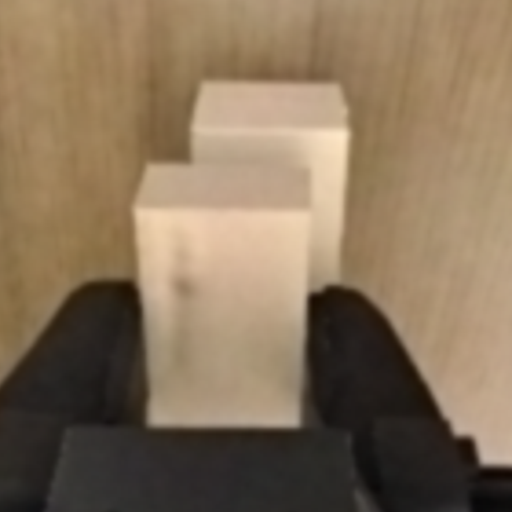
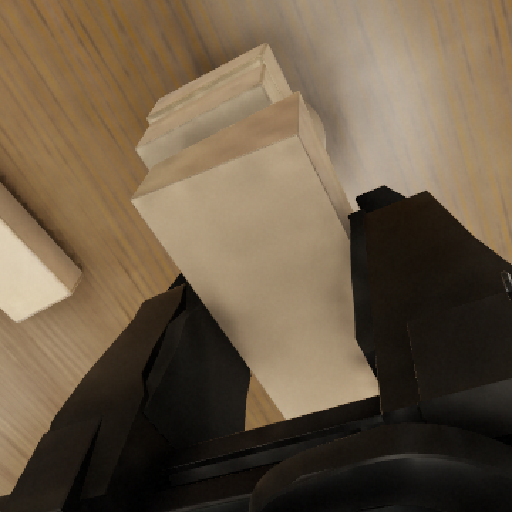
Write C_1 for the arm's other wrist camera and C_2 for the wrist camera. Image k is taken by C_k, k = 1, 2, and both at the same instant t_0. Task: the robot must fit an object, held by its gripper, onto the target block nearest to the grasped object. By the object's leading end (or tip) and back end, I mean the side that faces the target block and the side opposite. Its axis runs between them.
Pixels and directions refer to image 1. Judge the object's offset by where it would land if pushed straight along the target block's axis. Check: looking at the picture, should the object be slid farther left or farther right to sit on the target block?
Farther right
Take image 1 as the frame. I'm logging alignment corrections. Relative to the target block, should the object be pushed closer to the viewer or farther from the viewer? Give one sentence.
It should be pushed farther from the viewer.
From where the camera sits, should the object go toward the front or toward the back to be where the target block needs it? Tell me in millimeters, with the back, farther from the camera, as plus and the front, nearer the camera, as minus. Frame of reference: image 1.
+1.2 mm
